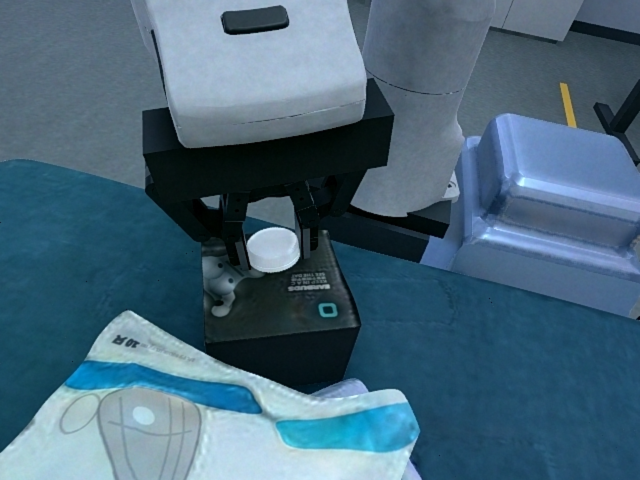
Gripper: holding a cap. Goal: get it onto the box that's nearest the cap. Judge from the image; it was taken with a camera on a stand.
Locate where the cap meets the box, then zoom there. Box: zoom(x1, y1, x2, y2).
zoom(140, 80, 420, 360)
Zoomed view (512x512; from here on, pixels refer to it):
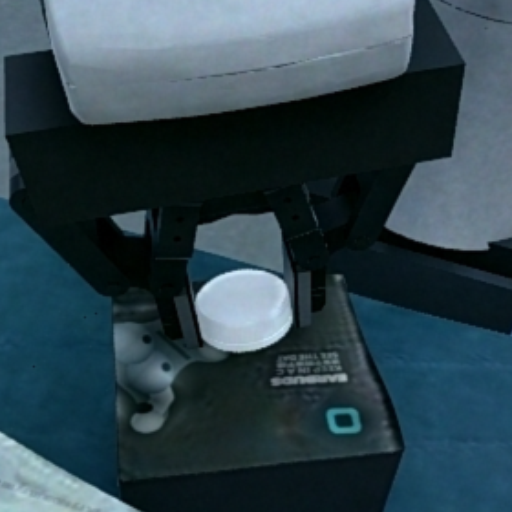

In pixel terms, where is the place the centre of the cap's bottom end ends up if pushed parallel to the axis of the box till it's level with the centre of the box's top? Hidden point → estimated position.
[244, 336]

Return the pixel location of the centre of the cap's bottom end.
[245, 320]

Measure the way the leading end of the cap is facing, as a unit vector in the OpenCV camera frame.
[0.06, 0.79, 0.61]

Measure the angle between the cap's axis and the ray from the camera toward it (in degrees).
51 degrees

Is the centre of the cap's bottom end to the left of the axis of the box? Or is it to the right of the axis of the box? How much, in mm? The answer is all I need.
left, 3.8 mm

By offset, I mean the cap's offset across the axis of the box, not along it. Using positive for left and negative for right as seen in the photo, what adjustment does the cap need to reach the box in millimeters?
-3.8 mm

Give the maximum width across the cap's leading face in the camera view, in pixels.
95 px

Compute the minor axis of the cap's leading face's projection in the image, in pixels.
59 px

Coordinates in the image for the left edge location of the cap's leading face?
[198, 323]

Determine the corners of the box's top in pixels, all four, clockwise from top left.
[109, 282], [350, 271], [409, 452], [117, 483]

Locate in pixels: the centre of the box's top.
[250, 362]

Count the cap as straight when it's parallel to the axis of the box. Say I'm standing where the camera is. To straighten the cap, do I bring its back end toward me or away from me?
Toward

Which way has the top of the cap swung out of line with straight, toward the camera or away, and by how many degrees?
Away from the camera, 7°

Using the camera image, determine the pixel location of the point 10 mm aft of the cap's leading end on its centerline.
[242, 301]

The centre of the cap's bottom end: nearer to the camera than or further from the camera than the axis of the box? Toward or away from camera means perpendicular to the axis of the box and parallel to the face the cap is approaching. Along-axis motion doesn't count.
further

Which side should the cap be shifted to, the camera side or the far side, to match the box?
The camera side, 13.8 mm.

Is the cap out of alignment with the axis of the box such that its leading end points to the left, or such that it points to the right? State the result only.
right

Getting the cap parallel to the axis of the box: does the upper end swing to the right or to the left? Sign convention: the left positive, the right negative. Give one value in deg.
-12

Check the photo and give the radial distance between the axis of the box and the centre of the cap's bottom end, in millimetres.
14.3 mm
